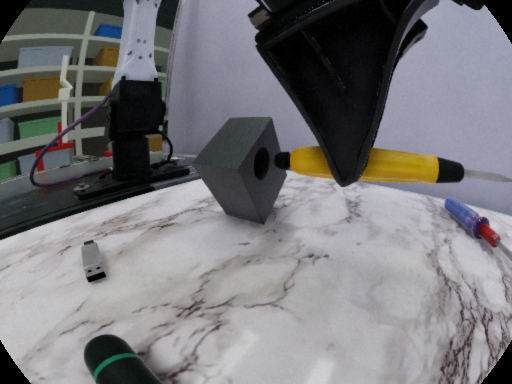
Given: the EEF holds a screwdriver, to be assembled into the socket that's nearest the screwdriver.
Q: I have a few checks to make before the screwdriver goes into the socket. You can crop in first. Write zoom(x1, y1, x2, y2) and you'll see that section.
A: zoom(240, 110, 340, 210)
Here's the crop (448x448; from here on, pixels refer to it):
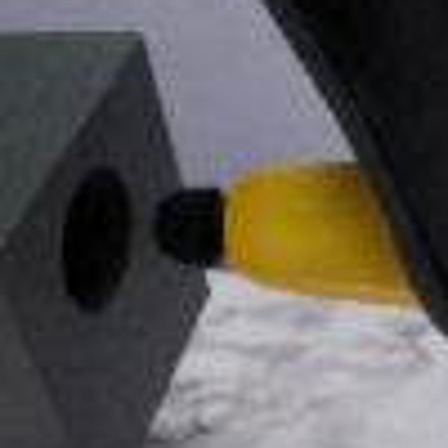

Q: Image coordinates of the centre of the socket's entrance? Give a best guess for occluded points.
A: [99, 240]

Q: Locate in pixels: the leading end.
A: [161, 226]

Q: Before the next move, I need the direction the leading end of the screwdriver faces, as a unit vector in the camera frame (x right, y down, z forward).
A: [-0.86, -0.08, 0.51]

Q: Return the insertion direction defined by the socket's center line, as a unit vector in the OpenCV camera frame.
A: [-0.87, -0.17, 0.47]

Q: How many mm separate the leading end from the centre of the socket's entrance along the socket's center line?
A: 11 mm

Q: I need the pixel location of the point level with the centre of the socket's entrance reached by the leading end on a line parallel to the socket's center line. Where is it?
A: [99, 220]

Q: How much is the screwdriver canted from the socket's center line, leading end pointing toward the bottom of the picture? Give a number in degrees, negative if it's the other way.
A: +4.9

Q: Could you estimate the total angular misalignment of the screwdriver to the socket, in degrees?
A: 5.3
